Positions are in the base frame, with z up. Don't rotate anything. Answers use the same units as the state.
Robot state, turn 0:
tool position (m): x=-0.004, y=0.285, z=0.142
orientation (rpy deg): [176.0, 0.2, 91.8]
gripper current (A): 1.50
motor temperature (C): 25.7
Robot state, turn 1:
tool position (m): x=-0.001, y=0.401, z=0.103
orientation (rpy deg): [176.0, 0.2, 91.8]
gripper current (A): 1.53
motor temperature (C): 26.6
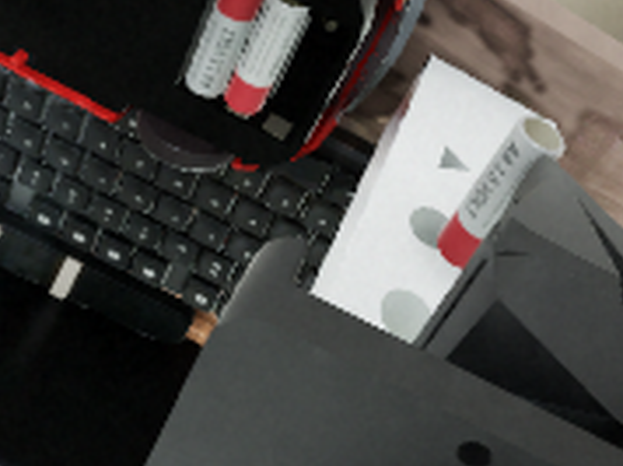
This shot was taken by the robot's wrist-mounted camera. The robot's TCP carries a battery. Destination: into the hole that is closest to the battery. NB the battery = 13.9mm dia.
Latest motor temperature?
26.6 C

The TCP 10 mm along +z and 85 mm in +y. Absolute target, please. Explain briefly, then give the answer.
Now at x=-0.001, y=0.401, z=0.103
Move by x=0.000, y=0.085, z=0.010
x: -0.001 + 0.000 = -0.001
y: 0.401 + 0.085 = 0.486
z: 0.103 + 0.010 = 0.113
=> x=-0.001, y=0.486, z=0.113
